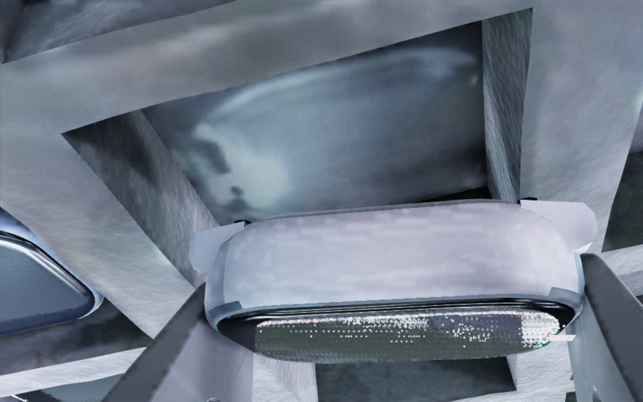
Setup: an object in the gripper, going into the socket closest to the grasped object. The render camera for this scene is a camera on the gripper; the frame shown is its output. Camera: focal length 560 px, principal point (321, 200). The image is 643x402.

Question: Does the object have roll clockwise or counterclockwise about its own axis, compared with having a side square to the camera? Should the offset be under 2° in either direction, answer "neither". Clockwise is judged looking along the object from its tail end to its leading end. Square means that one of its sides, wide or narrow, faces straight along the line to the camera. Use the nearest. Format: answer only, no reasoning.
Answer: Counterclockwise
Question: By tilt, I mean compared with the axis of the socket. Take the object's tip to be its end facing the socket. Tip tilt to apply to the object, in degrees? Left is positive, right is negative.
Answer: +7°
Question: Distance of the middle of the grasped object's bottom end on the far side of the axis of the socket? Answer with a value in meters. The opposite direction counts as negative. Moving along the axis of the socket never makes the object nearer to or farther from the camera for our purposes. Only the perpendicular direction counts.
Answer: -0.0033
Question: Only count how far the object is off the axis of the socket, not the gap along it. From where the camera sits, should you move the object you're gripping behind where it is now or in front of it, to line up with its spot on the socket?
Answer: Behind
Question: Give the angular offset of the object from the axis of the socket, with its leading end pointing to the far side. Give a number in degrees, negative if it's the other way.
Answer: -14
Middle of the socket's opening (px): (335, 215)
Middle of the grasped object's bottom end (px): (387, 241)
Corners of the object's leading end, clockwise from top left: (218, 208), (550, 181), (515, 266), (283, 280)
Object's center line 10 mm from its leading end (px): (391, 311)
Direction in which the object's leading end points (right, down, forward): [0.00, -0.91, 0.41]
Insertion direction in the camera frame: [-0.09, -0.78, 0.62]
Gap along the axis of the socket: 0.0086 m
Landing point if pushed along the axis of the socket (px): (378, 195)
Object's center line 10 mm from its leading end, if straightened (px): (399, 304)
